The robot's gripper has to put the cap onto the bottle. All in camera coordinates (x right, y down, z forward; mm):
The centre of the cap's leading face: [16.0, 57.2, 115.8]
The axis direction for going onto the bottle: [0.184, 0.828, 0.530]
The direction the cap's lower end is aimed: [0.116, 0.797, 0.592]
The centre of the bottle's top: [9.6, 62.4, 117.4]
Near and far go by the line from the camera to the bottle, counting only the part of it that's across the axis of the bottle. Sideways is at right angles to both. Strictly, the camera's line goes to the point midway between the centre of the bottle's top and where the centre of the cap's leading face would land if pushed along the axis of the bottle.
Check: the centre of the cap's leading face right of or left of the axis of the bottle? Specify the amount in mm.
right, 7.4 mm

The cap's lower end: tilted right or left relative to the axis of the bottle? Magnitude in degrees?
left, 3°

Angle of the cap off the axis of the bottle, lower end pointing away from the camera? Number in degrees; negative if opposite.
4
